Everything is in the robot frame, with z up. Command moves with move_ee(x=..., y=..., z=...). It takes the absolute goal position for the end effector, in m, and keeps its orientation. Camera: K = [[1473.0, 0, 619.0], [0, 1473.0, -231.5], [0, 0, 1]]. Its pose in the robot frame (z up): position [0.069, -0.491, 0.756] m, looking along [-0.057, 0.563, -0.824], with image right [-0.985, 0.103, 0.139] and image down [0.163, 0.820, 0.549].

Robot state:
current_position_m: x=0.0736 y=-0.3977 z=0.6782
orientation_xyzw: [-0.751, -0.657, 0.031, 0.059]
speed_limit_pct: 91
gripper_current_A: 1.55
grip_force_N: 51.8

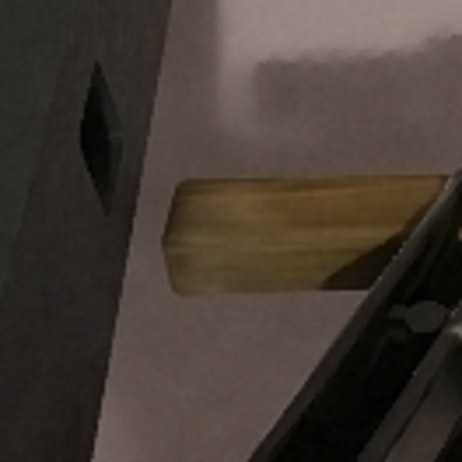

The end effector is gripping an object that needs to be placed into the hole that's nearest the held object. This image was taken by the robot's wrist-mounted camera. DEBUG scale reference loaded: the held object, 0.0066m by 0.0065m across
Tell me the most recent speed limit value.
91%
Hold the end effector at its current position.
move_ee(x=0.0736, y=-0.3977, z=0.6782)
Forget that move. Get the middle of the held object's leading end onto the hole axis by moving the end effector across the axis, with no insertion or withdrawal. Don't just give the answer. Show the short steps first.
Now at x=0.0736 y=-0.3977 z=0.6782
Move by x=-0.0005 y=-0.0119 z=0.0003
x: 0.0736 - 0.0005 = 0.0731
y: -0.3977 - 0.0119 = -0.4096
z: 0.6782 + 0.0003 = 0.6785
Answer: move_ee(x=0.0731, y=-0.4096, z=0.6785)
